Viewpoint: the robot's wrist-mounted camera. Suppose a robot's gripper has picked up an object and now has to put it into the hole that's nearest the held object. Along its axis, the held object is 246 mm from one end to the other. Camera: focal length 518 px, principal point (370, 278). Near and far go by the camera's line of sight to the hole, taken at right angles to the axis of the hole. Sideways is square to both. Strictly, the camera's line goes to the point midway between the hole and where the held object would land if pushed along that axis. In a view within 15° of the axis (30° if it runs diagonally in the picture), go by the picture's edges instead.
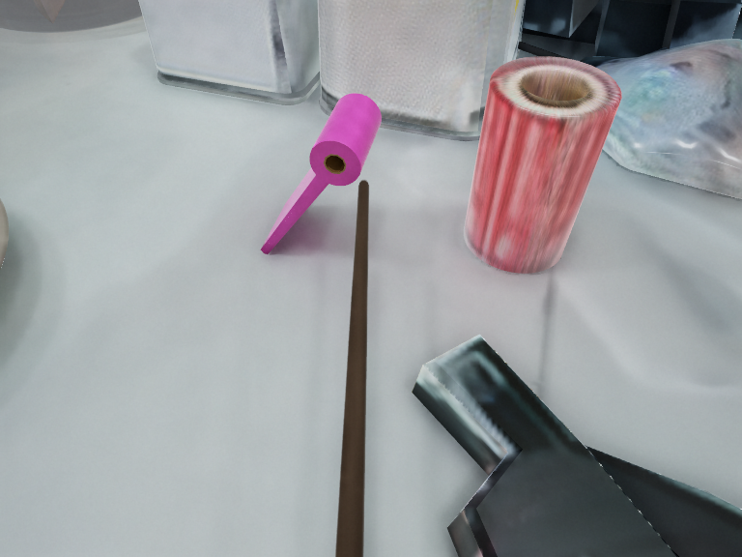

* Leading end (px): (363, 182)
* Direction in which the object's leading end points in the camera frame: [0.02, -0.80, 0.60]
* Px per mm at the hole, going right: 2.5
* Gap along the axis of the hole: 8.2 mm
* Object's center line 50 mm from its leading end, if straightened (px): (327, 274)
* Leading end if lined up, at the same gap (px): (329, 176)
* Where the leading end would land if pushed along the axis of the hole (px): (368, 170)

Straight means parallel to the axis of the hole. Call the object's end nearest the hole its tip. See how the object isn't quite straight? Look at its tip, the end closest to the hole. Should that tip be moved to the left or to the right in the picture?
Right

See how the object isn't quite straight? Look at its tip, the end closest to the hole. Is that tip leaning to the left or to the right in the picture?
Left

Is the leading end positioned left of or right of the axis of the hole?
Right

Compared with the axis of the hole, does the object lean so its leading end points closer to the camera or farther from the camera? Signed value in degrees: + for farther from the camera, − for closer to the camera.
-1.7
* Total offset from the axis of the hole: 13.9 mm
